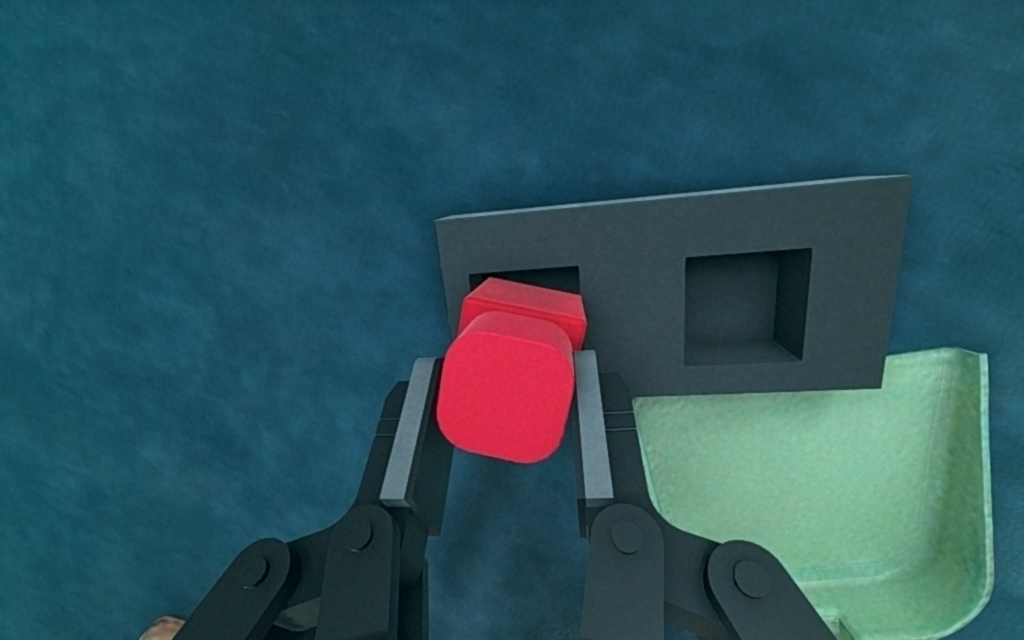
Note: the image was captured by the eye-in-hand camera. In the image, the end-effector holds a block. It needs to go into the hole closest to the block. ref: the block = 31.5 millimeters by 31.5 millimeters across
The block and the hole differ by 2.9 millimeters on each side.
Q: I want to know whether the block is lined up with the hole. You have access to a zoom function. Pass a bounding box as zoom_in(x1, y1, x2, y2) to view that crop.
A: zoom_in(410, 230, 670, 490)
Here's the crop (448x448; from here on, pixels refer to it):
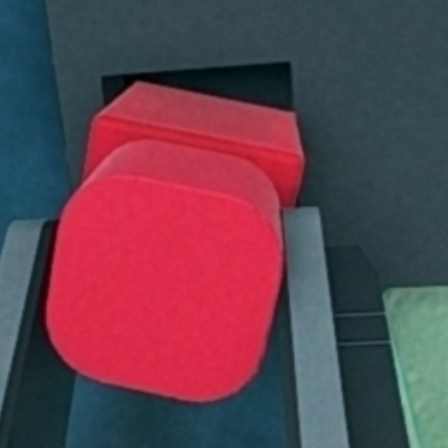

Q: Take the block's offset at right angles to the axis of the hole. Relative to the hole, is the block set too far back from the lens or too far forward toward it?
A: Too far back from the lens, 1.6 mm.

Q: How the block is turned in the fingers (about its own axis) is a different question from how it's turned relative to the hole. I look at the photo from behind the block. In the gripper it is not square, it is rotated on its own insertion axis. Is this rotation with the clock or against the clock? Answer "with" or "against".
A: with

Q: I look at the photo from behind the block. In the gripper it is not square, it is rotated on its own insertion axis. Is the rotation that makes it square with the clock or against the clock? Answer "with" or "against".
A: against

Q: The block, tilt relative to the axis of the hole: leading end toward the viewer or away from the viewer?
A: away

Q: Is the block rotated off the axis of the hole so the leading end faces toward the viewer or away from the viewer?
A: away

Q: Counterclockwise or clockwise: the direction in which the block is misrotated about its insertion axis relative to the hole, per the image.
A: clockwise

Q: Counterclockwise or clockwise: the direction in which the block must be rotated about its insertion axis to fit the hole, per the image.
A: counterclockwise

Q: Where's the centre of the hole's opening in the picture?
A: [202, 160]

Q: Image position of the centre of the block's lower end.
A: [199, 174]

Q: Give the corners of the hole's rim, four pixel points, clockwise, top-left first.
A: [100, 75], [291, 61], [301, 242], [122, 250]

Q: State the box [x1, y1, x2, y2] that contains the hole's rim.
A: [100, 61, 301, 250]

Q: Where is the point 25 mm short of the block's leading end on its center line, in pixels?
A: [186, 212]

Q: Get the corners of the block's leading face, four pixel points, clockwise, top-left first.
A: [134, 80], [296, 112], [262, 264], [108, 232]

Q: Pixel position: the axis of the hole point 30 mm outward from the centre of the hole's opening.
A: [187, 215]

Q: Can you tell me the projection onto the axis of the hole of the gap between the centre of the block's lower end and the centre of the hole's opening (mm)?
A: 4.0

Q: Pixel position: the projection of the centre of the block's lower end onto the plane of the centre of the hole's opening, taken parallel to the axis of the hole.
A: [201, 167]

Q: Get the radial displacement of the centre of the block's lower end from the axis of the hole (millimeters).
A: 1.6
